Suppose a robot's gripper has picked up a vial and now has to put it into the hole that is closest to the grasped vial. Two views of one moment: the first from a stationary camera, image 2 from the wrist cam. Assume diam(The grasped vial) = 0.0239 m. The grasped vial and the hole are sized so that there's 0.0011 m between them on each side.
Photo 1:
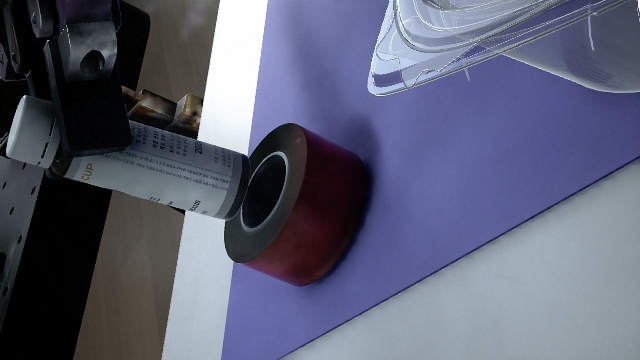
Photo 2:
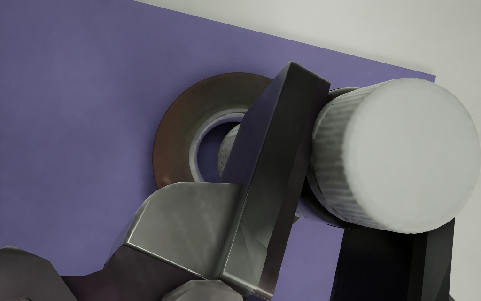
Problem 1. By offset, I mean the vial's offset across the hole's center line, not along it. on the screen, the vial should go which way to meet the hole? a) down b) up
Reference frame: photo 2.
b

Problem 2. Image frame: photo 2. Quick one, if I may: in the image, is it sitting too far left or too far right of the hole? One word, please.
right

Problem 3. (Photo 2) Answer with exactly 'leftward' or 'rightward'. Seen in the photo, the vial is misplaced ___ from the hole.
rightward

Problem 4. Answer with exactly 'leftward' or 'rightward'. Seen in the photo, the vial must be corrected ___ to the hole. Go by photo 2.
leftward

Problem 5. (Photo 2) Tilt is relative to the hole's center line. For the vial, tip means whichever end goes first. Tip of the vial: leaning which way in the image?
Left

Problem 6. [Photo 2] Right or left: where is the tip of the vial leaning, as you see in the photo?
left

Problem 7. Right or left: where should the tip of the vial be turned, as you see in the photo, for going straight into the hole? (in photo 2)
right
